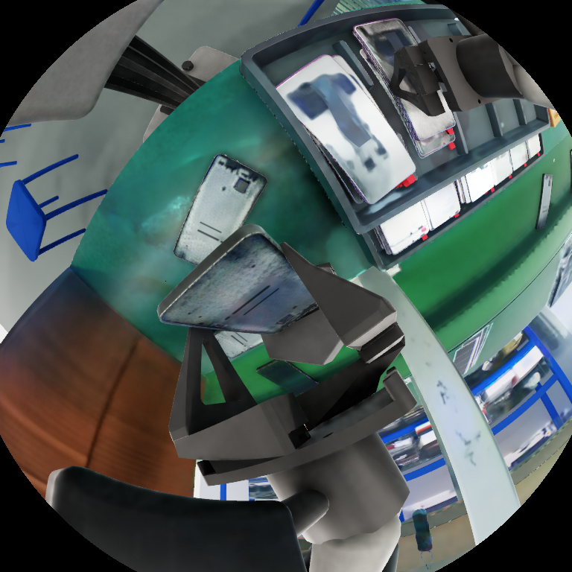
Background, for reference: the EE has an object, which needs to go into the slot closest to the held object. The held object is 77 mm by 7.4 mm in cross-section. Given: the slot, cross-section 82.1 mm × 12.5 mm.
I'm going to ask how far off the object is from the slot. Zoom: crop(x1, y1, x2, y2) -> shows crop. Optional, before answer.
crop(160, 210, 380, 430)
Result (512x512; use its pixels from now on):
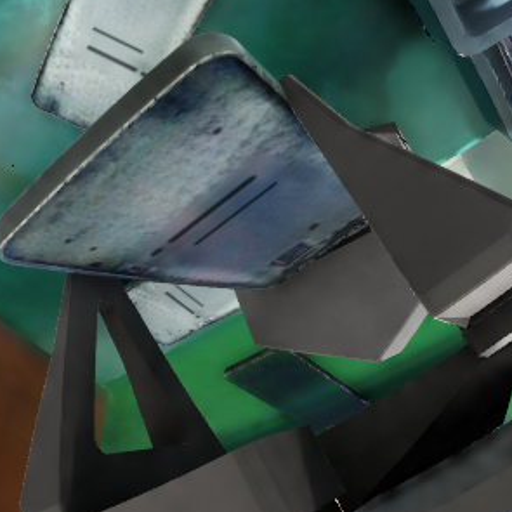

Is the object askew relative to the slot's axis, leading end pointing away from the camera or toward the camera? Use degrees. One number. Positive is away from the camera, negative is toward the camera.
+1

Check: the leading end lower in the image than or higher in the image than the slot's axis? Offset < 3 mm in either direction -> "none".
none

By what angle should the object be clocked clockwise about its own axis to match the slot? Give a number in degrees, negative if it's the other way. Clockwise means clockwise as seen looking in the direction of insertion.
+8

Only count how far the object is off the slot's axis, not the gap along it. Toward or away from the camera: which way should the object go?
Away from the camera

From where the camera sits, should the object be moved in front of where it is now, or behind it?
behind

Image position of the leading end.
(326, 242)

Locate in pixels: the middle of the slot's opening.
(324, 242)

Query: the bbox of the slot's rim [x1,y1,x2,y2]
[251, 191, 404, 288]

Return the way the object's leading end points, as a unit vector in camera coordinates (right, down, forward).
[0.37, 0.23, 0.90]

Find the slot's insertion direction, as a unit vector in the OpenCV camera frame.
[0.39, 0.23, 0.89]

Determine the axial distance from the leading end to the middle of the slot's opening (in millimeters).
2.4

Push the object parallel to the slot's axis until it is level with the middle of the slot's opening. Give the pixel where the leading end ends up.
(327, 243)

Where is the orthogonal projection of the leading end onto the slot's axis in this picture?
(322, 241)
